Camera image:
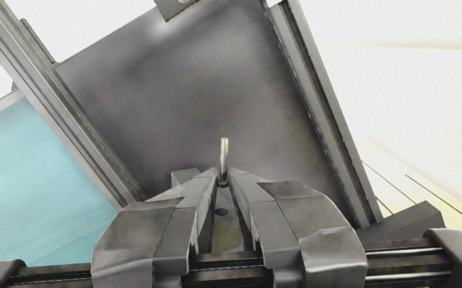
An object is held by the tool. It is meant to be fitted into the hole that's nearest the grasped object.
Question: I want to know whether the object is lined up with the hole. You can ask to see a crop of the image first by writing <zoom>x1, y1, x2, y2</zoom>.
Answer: <zoom>150, 130, 260, 240</zoom>
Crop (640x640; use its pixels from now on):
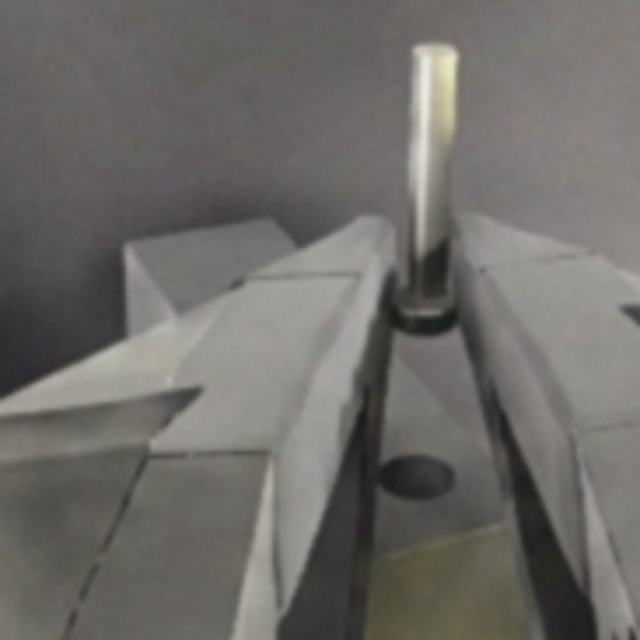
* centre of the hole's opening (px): [416, 476]
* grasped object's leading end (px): [423, 323]
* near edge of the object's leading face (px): [423, 339]
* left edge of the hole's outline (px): [376, 476]
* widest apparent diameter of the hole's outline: 80 px
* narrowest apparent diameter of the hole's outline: 45 px
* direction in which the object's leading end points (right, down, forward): [-0.03, 0.95, 0.32]
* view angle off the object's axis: 63°
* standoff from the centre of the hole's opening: 21 mm
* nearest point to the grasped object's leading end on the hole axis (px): [421, 300]
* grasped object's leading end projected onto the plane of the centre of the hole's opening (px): [418, 504]
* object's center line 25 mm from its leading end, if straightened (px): [430, 88]

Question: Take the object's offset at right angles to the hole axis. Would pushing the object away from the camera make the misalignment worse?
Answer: No

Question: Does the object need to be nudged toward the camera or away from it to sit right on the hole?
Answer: Away from it

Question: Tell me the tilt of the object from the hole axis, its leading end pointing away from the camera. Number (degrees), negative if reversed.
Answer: -1
